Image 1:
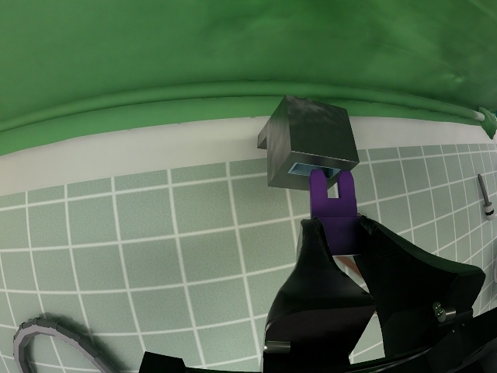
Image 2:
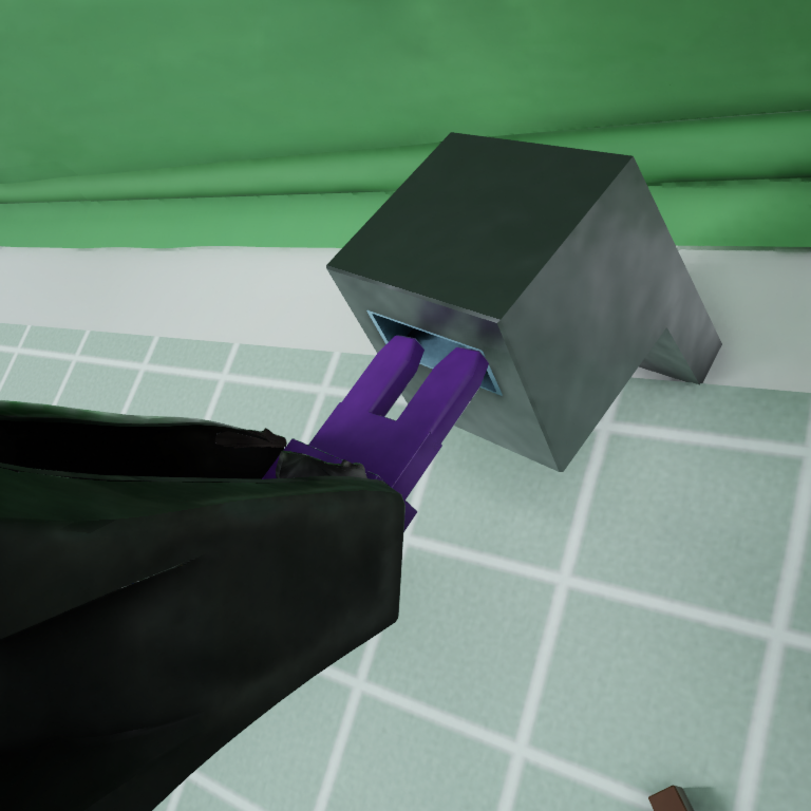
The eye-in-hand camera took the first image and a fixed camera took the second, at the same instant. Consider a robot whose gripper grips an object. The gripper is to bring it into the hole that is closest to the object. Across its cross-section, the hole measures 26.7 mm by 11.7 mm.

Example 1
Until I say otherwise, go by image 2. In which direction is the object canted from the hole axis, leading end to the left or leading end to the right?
Left
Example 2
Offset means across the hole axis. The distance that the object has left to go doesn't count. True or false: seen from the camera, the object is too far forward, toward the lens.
True
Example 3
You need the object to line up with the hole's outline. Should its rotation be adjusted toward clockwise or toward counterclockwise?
It should be adjusted toward clockwise.
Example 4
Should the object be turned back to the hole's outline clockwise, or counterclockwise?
clockwise
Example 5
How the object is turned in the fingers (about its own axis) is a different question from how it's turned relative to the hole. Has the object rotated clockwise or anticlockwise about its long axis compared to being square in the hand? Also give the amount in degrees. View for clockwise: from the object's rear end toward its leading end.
2° anticlockwise
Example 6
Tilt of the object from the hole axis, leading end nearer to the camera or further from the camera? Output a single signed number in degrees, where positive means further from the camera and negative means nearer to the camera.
-4
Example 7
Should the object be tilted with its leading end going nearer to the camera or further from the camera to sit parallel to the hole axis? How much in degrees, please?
4° further
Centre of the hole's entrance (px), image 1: [314, 171]
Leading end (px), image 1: [331, 170]
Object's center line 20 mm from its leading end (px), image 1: [333, 205]
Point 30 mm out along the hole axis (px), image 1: [319, 221]
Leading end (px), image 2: [441, 347]
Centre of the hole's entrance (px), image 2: [432, 351]
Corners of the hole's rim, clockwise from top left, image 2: [371, 313], [477, 350], [497, 392], [394, 352]
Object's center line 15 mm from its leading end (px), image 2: [392, 415]
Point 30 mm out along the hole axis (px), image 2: [330, 473]
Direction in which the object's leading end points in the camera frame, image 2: [0.56, -0.79, 0.25]
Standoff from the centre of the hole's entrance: 2.2 mm
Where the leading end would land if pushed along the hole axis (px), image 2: [448, 337]
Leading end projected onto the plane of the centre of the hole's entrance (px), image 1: [330, 167]
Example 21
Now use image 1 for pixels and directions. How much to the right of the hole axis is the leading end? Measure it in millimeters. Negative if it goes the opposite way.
9.5
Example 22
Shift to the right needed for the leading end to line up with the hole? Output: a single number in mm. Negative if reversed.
-9.5
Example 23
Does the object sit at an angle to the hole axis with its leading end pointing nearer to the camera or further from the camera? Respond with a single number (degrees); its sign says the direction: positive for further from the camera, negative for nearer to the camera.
-5
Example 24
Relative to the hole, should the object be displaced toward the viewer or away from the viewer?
Away from the viewer
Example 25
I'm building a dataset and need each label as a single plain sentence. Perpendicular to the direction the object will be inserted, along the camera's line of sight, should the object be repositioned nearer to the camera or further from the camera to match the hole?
It should be repositioned further from the camera.
